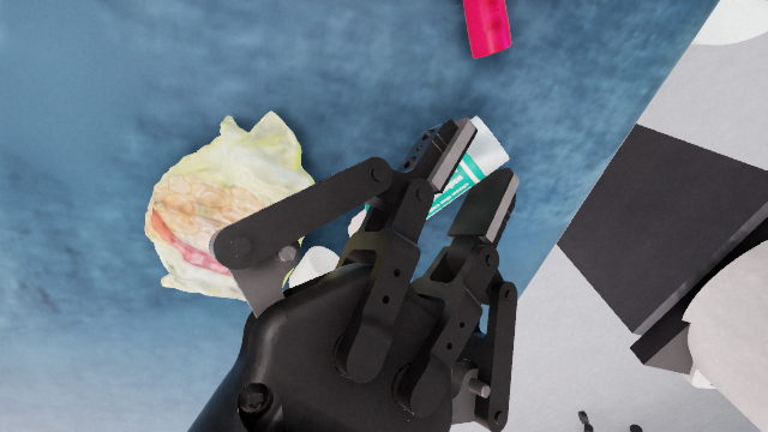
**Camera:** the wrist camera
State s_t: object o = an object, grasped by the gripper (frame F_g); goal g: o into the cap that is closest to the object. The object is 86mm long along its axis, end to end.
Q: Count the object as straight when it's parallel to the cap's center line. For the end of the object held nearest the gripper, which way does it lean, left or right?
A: right
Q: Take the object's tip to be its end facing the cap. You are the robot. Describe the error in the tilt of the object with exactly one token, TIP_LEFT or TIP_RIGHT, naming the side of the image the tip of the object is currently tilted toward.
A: TIP_LEFT
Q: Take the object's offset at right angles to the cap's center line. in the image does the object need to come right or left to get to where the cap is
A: left
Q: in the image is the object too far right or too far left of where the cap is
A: too far right
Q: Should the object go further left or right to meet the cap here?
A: left
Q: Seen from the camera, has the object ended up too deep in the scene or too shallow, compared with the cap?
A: Too shallow
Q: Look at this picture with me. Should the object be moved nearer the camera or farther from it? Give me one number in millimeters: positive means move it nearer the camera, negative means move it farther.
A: -3.4 mm
